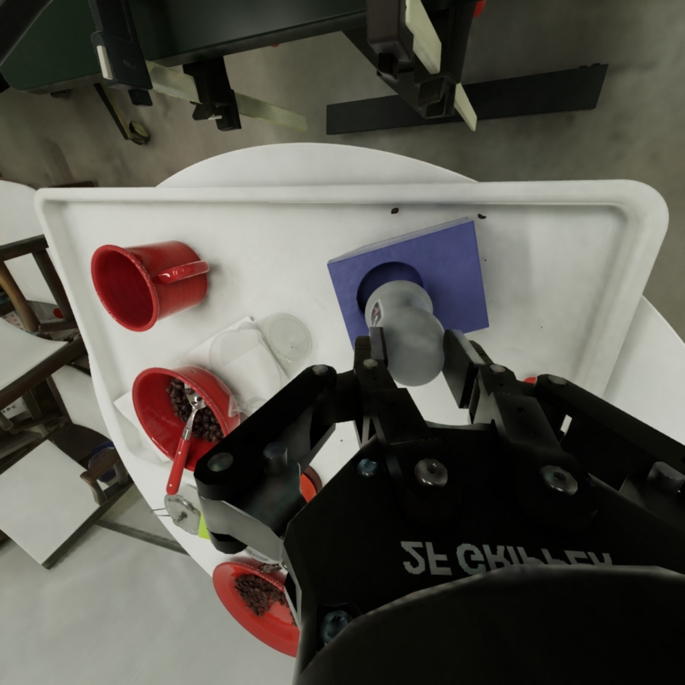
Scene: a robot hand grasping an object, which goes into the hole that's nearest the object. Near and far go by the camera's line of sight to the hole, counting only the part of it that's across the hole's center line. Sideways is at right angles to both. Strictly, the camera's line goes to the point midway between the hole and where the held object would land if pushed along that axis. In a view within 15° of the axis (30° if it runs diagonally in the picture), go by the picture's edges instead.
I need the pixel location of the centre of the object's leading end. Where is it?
(398, 312)
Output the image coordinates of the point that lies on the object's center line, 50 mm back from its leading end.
(409, 345)
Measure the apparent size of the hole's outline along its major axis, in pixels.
73 px
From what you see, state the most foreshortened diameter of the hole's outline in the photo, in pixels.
69 px
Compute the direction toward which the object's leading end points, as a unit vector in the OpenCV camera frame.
[0.04, -0.43, 0.90]
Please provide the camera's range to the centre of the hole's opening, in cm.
23.1 cm
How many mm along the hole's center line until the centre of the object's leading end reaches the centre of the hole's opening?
Can't tell exactly from this far: probably 6 to 30 mm. A closer look would help.
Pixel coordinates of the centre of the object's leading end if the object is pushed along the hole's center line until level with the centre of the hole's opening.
(396, 308)
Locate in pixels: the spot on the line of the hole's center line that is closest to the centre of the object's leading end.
(394, 302)
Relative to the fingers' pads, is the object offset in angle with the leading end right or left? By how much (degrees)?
0°
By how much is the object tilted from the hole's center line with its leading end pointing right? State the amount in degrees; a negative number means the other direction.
3
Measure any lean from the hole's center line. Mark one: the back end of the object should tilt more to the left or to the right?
right
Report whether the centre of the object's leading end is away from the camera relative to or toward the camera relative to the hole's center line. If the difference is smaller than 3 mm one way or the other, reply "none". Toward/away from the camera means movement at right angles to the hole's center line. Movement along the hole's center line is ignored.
away
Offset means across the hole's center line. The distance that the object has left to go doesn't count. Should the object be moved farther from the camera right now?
No
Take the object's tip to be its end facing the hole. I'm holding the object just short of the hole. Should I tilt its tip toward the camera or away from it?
Away from the camera.
